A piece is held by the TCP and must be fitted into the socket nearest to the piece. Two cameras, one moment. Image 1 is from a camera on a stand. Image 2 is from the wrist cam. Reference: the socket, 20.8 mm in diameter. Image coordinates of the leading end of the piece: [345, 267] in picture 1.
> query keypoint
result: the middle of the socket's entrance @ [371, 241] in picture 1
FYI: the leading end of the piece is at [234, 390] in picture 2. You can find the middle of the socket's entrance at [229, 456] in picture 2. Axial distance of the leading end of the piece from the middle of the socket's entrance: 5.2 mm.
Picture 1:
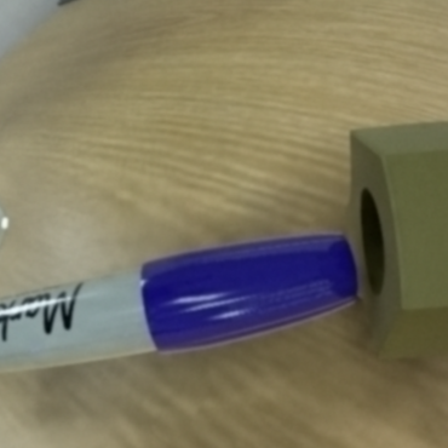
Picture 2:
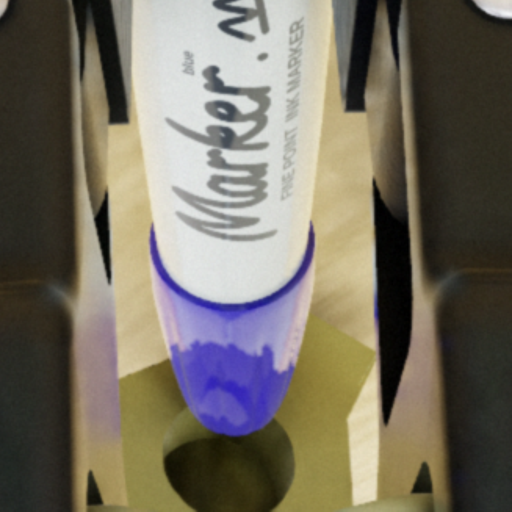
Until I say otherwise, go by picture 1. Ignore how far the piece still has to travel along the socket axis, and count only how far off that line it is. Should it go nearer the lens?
Yes
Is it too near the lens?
No
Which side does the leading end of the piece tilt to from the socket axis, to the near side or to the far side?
Far side
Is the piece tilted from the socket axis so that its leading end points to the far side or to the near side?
Far side
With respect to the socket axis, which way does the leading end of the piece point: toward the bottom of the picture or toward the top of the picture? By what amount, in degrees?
Up, 6.3°
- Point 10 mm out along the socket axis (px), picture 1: [325, 246]
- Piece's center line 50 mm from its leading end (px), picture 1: [131, 312]
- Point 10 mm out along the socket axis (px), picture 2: [240, 425]
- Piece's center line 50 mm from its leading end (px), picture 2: [231, 212]
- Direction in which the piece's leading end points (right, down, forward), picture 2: [0.01, 0.60, 0.80]
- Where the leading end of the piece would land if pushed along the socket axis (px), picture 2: [228, 407]
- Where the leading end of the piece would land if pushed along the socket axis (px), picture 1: [367, 265]
